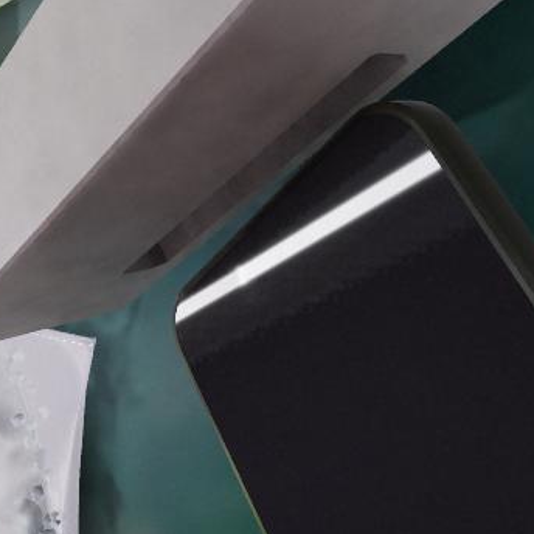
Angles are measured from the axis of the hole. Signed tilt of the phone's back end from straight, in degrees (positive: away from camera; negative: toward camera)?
-4.2°

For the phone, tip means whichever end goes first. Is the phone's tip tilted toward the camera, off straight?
No.

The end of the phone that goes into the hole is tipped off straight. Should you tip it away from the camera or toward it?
toward

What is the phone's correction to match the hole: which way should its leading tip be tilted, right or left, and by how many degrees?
Right, 3.1 degrees

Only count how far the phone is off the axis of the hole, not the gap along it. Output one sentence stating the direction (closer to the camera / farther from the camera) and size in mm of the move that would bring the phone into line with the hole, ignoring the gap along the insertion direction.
Move it 1.8 mm closer to the camera.

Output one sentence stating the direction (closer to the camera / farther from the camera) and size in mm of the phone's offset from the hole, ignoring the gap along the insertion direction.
The phone is 1.8 mm farther from the camera.

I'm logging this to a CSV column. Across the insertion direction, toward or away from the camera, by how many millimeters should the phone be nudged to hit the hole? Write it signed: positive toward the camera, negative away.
1.8

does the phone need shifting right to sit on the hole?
no

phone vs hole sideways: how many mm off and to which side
2.1 mm, right

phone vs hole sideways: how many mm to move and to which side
2.1 mm, left
